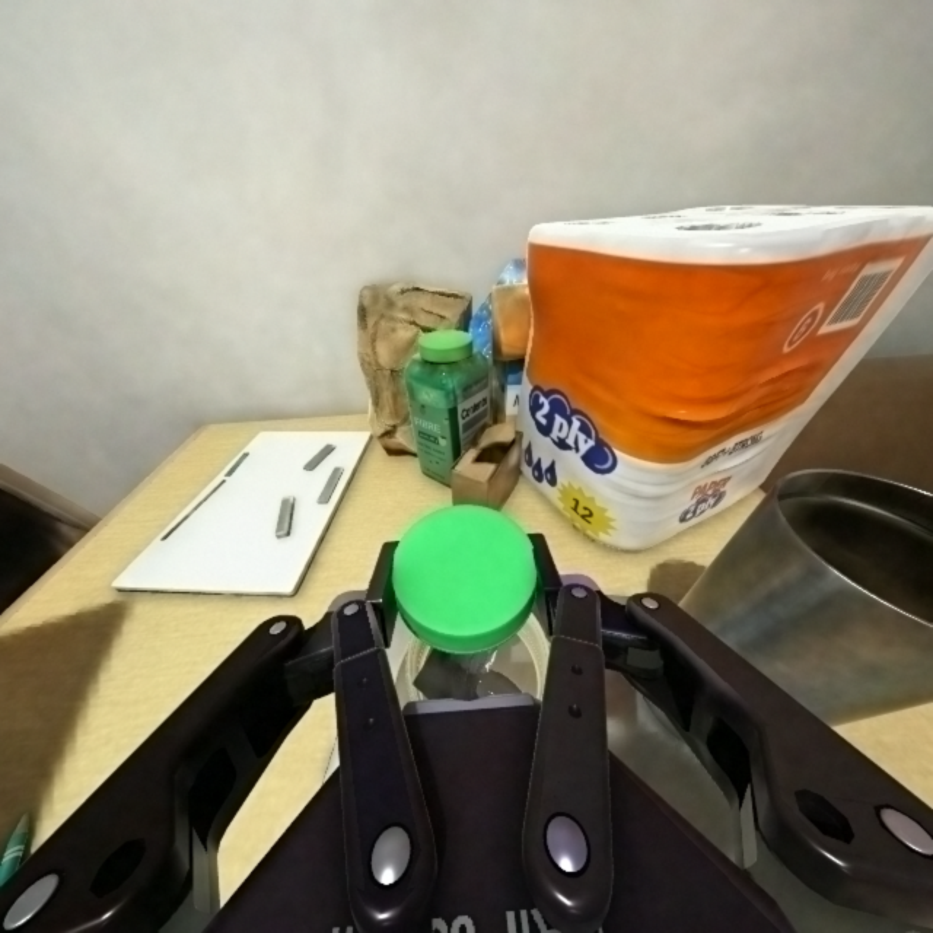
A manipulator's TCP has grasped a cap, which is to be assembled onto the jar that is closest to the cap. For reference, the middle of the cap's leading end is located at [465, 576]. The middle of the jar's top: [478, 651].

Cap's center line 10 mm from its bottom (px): [464, 563]
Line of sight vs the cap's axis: 30°
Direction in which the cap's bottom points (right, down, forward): [0.03, 0.76, 0.65]
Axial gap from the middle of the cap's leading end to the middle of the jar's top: 5 mm
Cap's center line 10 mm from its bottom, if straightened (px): [464, 563]
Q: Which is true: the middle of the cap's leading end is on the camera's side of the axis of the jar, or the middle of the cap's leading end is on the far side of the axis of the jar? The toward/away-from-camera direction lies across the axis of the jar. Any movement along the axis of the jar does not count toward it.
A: Far side
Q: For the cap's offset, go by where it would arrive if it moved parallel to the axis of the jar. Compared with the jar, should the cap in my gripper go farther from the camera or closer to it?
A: It should go closer to the camera.
